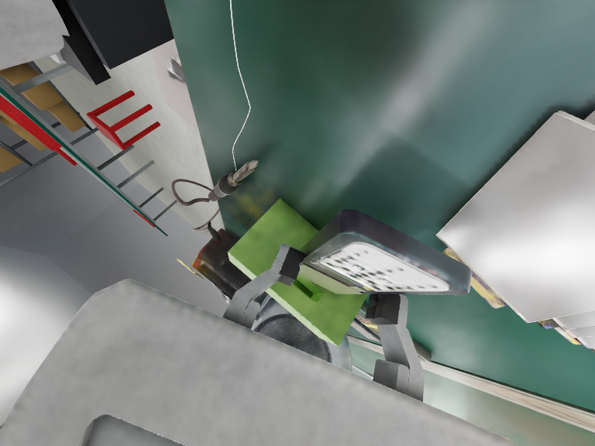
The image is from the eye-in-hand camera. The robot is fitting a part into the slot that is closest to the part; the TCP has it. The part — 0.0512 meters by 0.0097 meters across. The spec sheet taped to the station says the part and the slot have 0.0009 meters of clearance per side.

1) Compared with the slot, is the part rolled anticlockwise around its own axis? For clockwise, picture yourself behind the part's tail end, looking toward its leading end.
Yes
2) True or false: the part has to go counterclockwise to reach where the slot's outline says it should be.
False.
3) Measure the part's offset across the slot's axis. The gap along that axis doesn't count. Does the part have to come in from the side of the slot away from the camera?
Yes
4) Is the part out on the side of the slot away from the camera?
Yes
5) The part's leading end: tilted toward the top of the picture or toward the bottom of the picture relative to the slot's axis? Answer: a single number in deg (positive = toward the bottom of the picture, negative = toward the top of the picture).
0
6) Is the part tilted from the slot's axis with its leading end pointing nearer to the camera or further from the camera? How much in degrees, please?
4 degrees further
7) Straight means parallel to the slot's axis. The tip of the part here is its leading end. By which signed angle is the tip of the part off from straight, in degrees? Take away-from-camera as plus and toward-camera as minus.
+4°
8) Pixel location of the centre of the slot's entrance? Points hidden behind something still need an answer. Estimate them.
[296, 278]
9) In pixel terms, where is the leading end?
[312, 276]
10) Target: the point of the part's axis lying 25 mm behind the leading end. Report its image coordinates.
[320, 274]
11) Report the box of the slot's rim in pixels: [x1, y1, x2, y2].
[273, 254, 321, 301]
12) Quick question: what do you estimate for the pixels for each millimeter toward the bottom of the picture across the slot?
1.2
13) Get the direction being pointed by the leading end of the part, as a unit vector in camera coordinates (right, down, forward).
[-0.18, 0.30, 0.94]
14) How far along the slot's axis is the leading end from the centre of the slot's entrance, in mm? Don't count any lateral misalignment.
Can't tell exactly from nearly end-on: about 0 to 10 mm. A side view would settle it.
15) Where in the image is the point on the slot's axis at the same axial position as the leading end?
[297, 278]
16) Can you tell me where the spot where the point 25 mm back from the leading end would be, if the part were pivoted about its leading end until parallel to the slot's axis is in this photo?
[322, 273]
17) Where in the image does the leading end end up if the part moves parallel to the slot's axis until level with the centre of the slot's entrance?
[311, 277]
